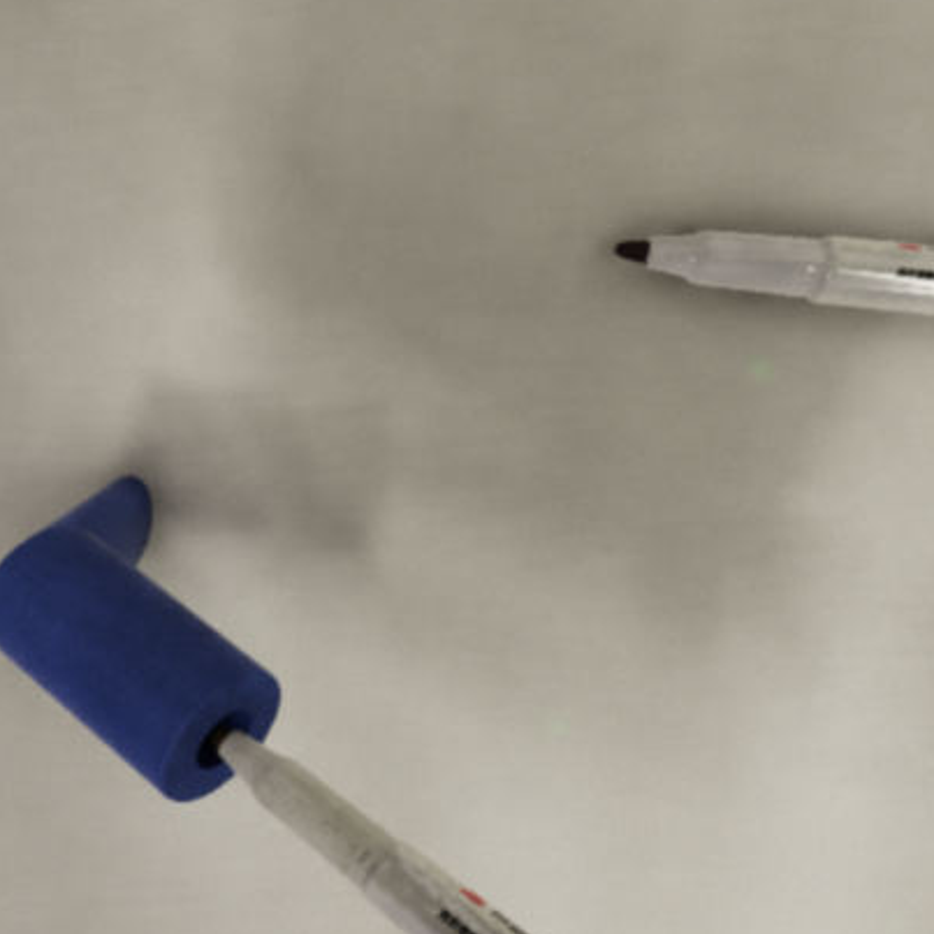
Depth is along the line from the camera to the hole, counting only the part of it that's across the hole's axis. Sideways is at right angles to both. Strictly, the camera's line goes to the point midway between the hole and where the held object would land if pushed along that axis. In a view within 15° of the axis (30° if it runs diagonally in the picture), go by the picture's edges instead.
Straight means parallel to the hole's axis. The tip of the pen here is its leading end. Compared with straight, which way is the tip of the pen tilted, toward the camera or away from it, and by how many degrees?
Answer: Toward the camera, 5°
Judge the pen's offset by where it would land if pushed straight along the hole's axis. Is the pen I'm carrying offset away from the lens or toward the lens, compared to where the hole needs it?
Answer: It's offset toward the lens.
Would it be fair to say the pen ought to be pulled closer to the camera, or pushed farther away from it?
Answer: pushed
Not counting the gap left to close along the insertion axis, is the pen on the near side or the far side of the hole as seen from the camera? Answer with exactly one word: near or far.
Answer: near
